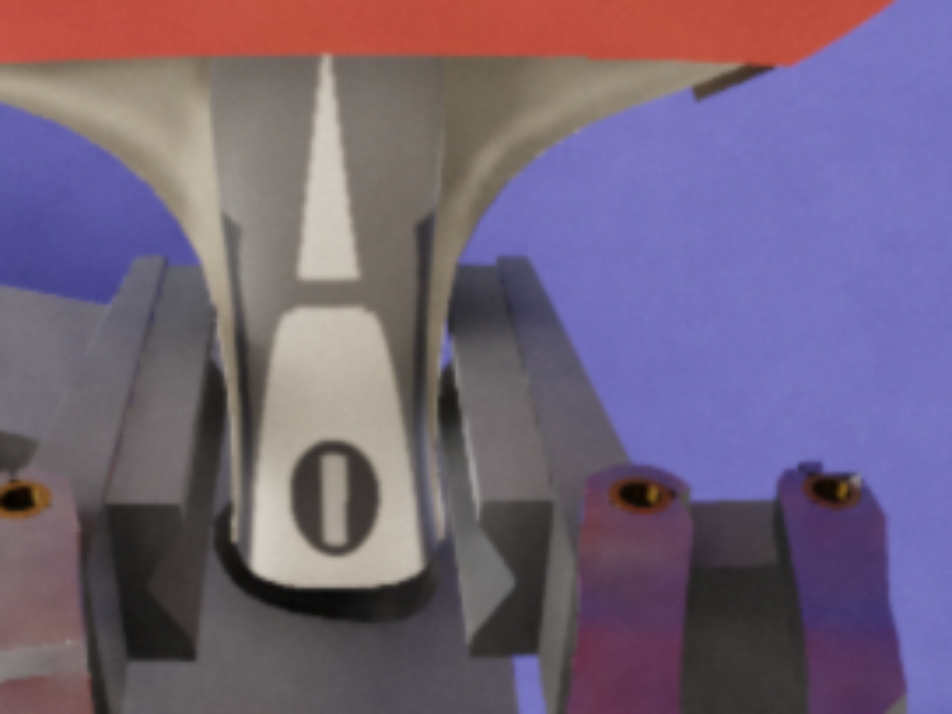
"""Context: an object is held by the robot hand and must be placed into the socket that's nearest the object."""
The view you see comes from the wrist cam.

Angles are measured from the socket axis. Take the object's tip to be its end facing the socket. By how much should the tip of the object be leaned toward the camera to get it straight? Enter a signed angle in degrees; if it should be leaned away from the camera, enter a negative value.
12.3°
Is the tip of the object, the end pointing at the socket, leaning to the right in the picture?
Yes
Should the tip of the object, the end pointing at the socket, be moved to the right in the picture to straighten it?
No
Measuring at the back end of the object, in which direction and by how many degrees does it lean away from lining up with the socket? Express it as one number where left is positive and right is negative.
+12.0°
